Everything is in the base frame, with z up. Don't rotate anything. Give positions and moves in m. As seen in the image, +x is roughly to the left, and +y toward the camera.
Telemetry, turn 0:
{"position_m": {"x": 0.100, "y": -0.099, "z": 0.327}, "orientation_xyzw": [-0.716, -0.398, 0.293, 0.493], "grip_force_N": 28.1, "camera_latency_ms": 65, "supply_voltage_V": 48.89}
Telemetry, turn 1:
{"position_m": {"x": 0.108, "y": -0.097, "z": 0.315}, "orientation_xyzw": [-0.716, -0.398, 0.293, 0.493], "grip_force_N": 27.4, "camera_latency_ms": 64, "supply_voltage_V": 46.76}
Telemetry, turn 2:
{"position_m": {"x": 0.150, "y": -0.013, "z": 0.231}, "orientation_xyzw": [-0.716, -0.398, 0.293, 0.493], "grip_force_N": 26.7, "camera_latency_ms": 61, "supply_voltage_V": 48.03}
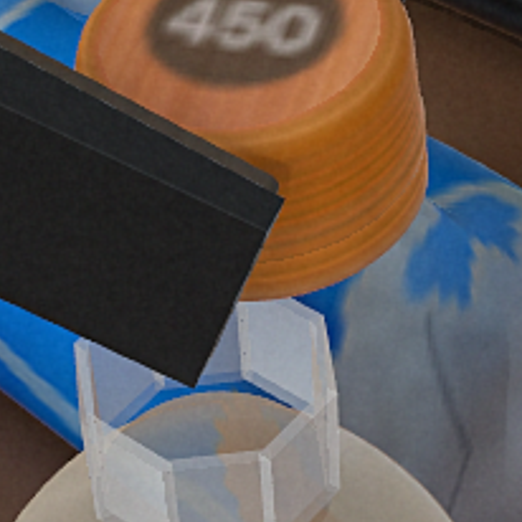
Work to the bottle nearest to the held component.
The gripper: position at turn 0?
{"x": 0.100, "y": -0.099, "z": 0.327}
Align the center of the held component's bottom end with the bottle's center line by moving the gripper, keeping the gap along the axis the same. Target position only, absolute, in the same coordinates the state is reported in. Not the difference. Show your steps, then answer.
Now at {"x": 0.150, "y": -0.013, "z": 0.231}
Move by {"x": 0.008, "y": 0.012, "z": 0.000}
x: 0.150 + 0.008 = 0.158
y: -0.013 + 0.012 = -0.001
z: 0.231 + 0.000 = 0.231
=> {"x": 0.158, "y": -0.001, "z": 0.231}
